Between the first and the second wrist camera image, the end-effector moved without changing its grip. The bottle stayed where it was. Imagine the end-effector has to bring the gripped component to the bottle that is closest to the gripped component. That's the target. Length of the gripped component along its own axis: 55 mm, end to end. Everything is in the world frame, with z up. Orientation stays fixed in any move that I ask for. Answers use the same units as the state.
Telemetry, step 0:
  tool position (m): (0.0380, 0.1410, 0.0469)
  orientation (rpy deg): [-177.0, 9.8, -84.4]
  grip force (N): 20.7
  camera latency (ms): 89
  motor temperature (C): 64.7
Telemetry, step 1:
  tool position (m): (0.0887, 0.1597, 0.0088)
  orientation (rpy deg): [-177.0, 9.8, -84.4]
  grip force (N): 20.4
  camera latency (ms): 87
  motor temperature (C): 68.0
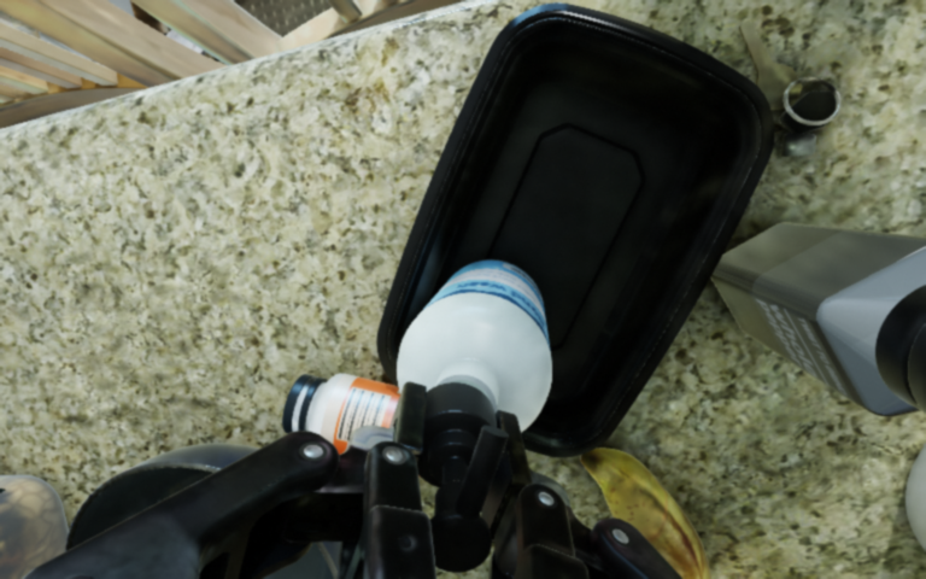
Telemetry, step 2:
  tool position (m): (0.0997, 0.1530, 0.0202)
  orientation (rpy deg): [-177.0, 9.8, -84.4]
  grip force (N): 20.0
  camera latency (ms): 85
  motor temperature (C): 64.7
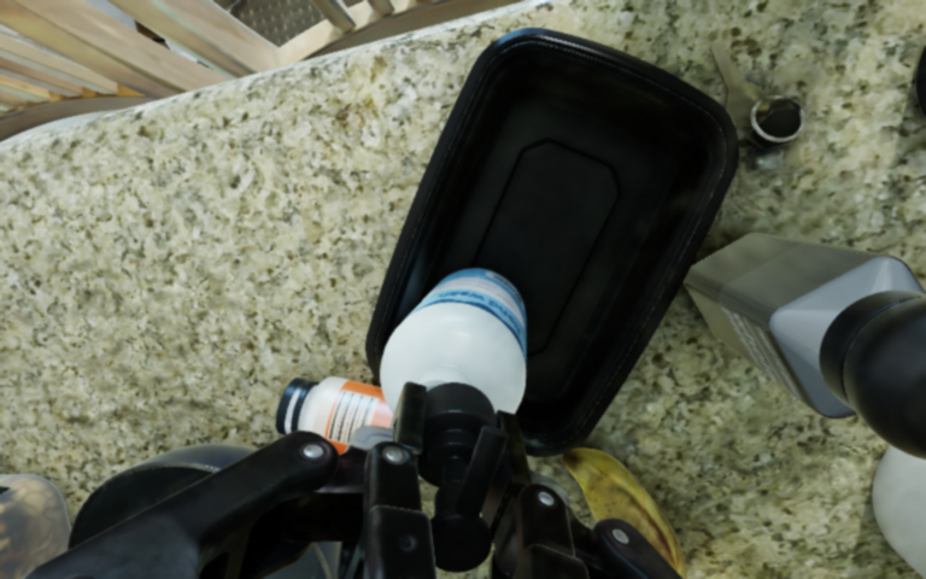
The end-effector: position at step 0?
(0.0380, 0.1410, 0.0469)
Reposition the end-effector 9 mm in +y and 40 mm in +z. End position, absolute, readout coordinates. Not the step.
(0.0997, 0.1620, 0.0602)
